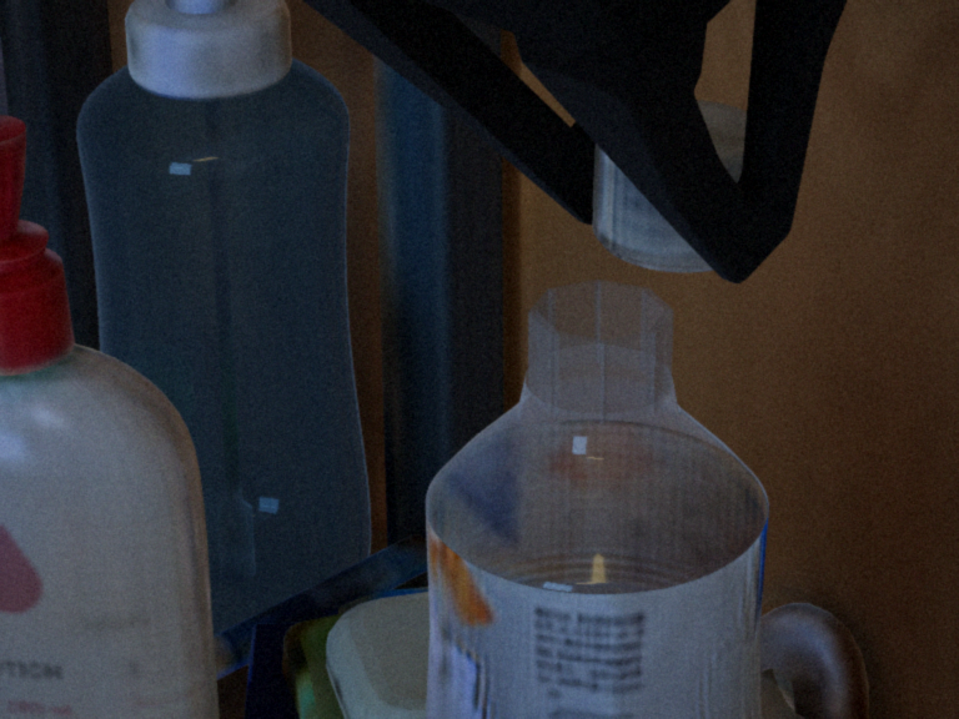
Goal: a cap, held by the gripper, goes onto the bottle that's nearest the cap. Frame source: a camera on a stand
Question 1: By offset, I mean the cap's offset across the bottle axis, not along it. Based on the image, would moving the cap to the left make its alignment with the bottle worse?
No

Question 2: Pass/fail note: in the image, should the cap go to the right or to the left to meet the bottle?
To the left

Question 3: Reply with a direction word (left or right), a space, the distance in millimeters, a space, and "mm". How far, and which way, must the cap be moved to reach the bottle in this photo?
left 13 mm

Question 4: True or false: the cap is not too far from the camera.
True

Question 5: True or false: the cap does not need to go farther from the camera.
False

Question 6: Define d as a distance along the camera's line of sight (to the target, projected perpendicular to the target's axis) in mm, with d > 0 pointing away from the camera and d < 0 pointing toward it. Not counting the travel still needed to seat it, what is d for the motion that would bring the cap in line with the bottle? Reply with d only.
3
